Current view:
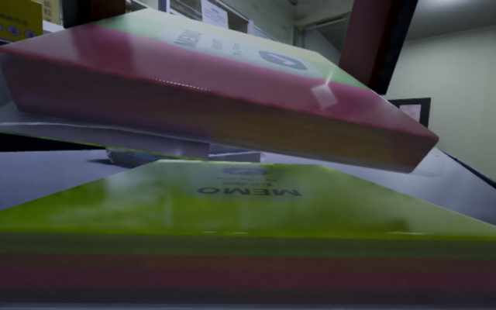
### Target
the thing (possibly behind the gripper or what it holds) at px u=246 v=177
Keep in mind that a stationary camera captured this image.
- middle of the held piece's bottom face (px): [236, 82]
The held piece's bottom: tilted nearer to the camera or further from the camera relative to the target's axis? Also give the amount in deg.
further, 30°
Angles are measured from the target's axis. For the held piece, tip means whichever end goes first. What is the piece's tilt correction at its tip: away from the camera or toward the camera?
The tip needs 30° toward the camera.
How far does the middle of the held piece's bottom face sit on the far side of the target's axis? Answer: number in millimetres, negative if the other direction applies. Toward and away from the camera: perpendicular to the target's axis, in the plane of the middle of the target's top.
10.4
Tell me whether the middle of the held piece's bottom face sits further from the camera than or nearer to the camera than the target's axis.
further
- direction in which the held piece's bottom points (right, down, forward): [-0.24, 0.79, 0.56]
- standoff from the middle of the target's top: 30.0 mm
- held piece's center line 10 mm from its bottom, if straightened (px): [237, 51]
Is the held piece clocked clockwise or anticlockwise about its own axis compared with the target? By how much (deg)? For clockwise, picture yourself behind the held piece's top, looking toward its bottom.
anticlockwise, 7°
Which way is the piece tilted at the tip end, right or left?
Left
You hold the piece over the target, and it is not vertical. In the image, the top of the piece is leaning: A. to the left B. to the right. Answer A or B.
B
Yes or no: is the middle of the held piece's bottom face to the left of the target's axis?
yes
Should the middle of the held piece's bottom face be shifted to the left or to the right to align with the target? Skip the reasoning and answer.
right
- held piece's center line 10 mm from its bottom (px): [243, 51]
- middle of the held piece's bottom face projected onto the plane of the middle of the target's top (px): [233, 171]
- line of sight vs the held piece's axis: 72°
